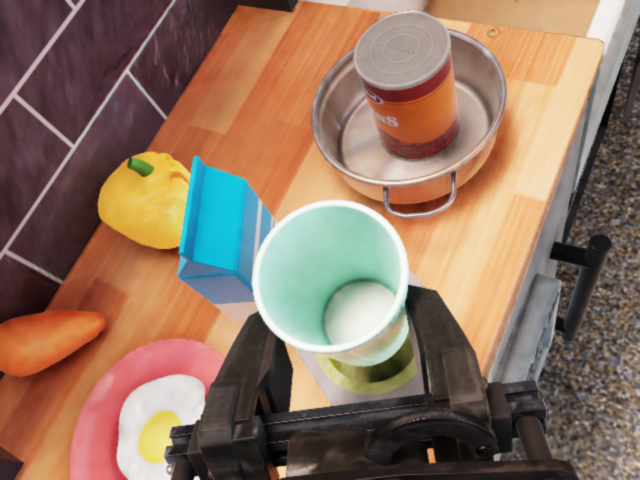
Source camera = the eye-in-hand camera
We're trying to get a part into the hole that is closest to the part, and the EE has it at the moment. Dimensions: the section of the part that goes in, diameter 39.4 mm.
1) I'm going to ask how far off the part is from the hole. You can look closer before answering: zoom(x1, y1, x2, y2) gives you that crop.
zoom(230, 140, 500, 410)
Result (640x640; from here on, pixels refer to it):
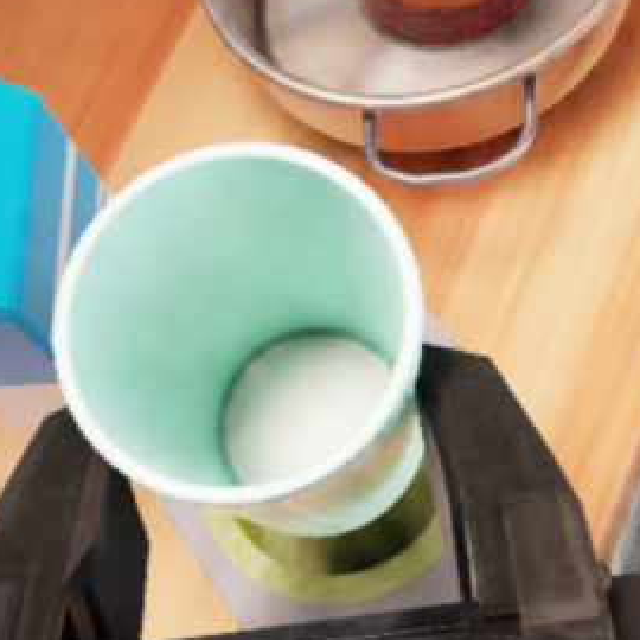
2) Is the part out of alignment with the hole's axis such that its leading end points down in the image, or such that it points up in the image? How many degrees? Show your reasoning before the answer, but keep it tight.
Leading end at (316, 427)
50 mm back along its center line: (257, 348)
If it were straight, that would be at (239, 314)
The difference has a component of 34.8 px down in the image
At about 6.74 px/mm, that's 34.8 / 6.74 = 5.2 mm
Its upper end leans asin(5.2 / 50) = 6° that way, so its leading end points up in the image
Final answer: 6° up
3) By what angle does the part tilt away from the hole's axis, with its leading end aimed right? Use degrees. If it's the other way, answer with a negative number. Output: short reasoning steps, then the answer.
Leading end at (316, 427)
50 mm back along its center line: (257, 348)
If it were straight, that would be at (239, 314)
The difference has a component of 17.2 px right
At about 7.09 px/mm, that's 17.2 / 7.09 = 2.4 mm
Its upper end leans asin(2.4 / 50) = 3° that way, so its leading end points left
Final answer: -3
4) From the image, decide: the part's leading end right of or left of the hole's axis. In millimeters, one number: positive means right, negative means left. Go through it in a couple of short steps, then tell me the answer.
Leading end at (316, 427), hole at (333, 458)
Gap along the axis ≈ 15.8 mm
Pushed straight in, it lands at (335, 454)
Its miss has a component of 2.5 px right
Scale that way ≈ 5.49 px/mm
Offset = 2.5 / 5.49 = 0.5 mm
Final answer: +0.5
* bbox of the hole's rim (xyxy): [221, 349, 449, 575]
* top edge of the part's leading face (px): (311, 323)
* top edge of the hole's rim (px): (328, 349)
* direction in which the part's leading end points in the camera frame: [0.23, 0.34, 0.91]
